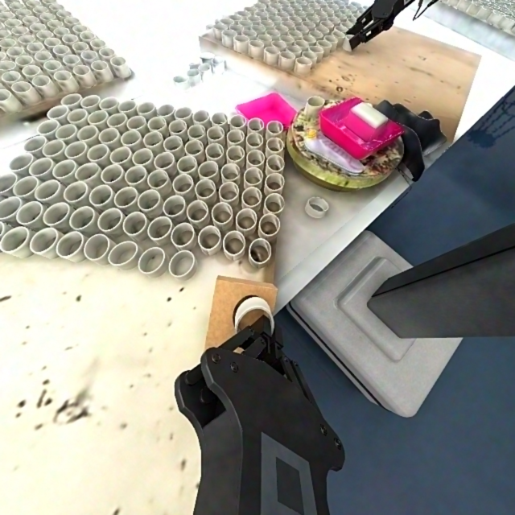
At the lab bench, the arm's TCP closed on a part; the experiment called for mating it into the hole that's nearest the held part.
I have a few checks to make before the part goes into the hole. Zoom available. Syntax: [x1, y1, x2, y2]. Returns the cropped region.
[210, 290, 310, 390]
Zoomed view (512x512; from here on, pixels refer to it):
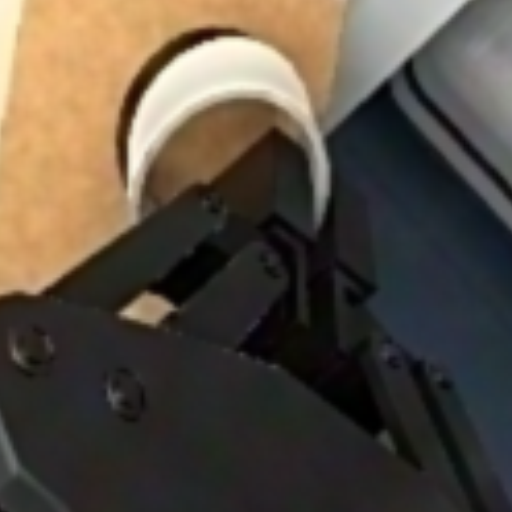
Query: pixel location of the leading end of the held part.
(219, 138)
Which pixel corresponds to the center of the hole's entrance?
(203, 128)
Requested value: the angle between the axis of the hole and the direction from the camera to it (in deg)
19.9
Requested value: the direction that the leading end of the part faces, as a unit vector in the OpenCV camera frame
[-0.10, -0.20, 0.97]
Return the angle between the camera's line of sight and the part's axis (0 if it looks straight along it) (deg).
28.5
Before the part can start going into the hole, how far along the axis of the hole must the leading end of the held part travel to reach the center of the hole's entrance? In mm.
12 mm
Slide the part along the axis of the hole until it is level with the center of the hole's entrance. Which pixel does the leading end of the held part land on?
(211, 112)
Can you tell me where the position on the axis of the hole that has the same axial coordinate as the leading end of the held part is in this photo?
(210, 155)
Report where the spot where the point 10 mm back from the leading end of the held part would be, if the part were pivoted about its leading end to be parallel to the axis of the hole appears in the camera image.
(226, 162)
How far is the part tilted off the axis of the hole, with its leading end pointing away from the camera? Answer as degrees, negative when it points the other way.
-7.6
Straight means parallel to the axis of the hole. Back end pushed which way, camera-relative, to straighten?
Toward the camera.
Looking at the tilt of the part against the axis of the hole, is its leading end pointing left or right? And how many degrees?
3.9 degrees right
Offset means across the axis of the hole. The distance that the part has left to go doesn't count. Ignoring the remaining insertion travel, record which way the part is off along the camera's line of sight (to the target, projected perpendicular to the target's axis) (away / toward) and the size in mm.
Toward, 2 mm
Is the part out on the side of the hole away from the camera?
No
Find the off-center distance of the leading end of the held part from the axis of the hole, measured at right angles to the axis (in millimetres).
3
